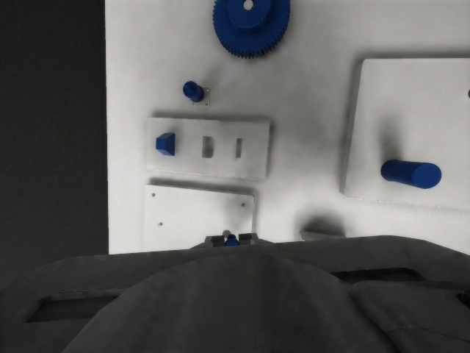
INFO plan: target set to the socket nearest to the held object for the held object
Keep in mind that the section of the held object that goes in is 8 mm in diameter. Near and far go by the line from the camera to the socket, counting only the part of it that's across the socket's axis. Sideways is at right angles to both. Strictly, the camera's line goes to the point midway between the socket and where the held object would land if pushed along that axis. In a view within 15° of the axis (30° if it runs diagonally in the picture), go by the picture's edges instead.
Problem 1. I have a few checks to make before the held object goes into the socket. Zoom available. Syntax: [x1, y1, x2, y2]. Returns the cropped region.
[190, 180, 290, 280]
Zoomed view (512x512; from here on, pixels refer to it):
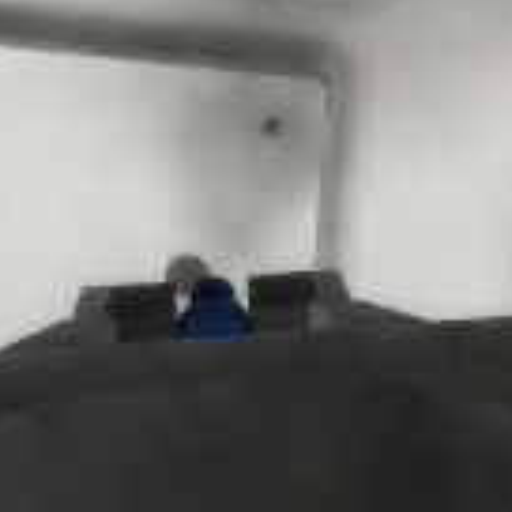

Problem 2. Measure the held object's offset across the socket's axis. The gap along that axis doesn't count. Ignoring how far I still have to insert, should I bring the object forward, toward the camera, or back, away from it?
I should bring it back.

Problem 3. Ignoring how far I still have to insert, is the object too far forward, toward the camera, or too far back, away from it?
It's too far forward.

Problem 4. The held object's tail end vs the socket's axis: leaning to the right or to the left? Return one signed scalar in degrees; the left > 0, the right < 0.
-7

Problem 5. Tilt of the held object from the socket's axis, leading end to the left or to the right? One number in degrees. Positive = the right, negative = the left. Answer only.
-7

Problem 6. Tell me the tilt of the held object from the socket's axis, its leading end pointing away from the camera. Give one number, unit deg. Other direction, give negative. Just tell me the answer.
12

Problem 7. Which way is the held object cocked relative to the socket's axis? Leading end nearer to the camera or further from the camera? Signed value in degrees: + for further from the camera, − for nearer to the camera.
12

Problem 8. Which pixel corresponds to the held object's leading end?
[212, 297]

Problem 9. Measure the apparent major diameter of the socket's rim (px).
45 px

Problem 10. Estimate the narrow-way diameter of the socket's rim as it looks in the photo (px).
41 px

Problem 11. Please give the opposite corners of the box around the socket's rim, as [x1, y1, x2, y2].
[165, 254, 208, 297]

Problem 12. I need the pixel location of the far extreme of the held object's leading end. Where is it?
[202, 318]

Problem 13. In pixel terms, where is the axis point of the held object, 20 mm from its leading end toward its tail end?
[214, 334]

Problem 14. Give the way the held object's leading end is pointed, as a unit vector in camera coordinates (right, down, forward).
[-0.03, 0.01, 1.00]

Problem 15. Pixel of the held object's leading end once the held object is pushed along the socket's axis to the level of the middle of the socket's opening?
[222, 277]
